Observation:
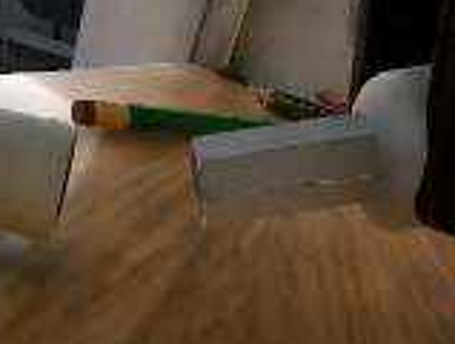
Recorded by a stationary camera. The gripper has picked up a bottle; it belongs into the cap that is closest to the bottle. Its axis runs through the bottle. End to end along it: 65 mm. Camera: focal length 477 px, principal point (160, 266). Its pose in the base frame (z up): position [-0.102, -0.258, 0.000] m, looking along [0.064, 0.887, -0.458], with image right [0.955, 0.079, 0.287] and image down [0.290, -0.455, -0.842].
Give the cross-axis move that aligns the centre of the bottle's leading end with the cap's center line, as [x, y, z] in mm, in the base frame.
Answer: [0.0, -0.2, -6.0]
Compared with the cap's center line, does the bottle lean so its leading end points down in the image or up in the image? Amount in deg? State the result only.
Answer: Down, 23°
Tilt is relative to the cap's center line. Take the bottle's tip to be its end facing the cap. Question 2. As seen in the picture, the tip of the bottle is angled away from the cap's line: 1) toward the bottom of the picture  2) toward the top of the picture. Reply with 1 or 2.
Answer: 1
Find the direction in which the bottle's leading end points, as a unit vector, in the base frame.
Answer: [-0.90, -0.14, -0.41]
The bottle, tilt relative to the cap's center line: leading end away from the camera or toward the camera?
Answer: Away
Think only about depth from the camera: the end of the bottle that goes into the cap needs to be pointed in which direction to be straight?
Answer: Toward the camera
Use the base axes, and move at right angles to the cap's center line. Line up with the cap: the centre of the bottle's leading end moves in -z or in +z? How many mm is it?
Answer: -z, 6.0 mm
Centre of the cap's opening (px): (65, 185)
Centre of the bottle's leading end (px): (197, 183)
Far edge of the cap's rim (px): (67, 184)
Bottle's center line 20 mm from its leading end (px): (319, 165)
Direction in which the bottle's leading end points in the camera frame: [-0.99, 0.15, 0.01]
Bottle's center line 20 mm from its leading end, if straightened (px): (308, 213)
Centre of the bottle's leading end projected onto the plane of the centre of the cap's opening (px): (72, 149)
